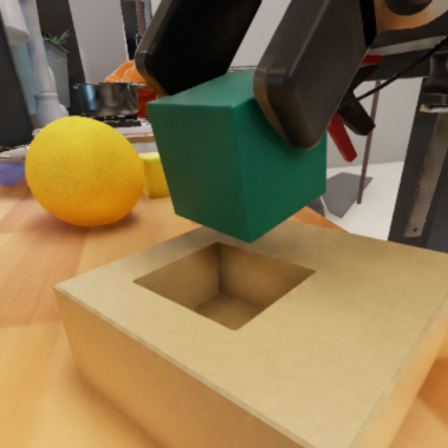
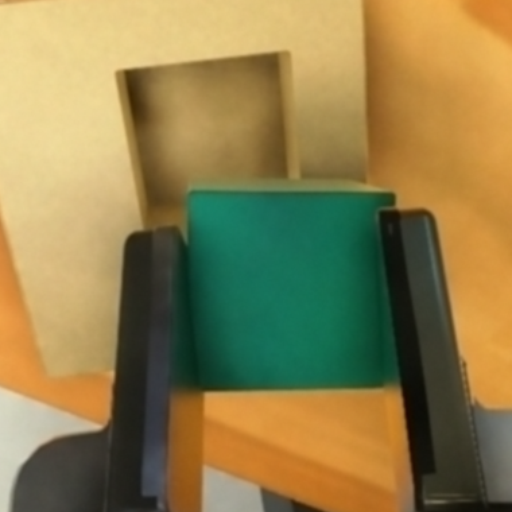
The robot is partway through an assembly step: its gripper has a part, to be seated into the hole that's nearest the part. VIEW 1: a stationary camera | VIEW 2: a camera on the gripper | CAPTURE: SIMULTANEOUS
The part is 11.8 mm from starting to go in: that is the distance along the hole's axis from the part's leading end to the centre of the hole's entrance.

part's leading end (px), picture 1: [248, 204]
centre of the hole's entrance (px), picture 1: [224, 276]
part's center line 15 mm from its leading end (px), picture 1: [240, 149]
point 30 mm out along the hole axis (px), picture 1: [222, 143]
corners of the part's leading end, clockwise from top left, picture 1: [174, 215], [246, 175], [327, 193], [249, 245]
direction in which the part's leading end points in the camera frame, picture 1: [0.19, 0.78, 0.60]
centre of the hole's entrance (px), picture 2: [214, 147]
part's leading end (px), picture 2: [269, 257]
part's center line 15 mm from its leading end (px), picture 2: [279, 274]
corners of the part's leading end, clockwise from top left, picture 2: [189, 177], [350, 179], [343, 332], [190, 334]
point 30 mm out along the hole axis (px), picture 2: [224, 195]
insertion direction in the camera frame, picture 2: [-0.11, -0.41, 0.91]
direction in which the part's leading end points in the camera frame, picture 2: [-0.09, -0.20, 0.98]
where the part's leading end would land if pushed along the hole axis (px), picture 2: [261, 235]
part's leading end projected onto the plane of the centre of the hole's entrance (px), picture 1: [247, 245]
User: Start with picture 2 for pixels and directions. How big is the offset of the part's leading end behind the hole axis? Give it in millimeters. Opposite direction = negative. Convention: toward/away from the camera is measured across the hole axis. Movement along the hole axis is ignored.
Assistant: 19.8
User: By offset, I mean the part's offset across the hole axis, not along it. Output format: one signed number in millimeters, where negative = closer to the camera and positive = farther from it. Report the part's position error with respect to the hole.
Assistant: 19.8
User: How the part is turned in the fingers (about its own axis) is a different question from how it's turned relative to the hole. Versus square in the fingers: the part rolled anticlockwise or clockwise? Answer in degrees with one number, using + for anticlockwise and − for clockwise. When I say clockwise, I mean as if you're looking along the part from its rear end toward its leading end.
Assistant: -6
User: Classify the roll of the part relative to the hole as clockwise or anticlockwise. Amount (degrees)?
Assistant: 8° clockwise
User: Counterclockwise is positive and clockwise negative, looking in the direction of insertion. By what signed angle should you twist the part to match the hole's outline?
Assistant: +8°
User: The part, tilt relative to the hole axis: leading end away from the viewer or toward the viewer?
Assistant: away
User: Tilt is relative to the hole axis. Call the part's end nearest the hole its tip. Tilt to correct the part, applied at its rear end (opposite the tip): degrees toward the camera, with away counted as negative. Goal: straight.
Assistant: -13°
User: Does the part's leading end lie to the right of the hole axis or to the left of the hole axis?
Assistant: right
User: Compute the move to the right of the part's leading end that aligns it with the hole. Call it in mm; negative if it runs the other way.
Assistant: -4.3
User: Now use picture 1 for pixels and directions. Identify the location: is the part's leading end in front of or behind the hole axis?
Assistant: behind
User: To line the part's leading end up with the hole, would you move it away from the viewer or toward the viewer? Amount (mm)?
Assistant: 19.4 mm toward
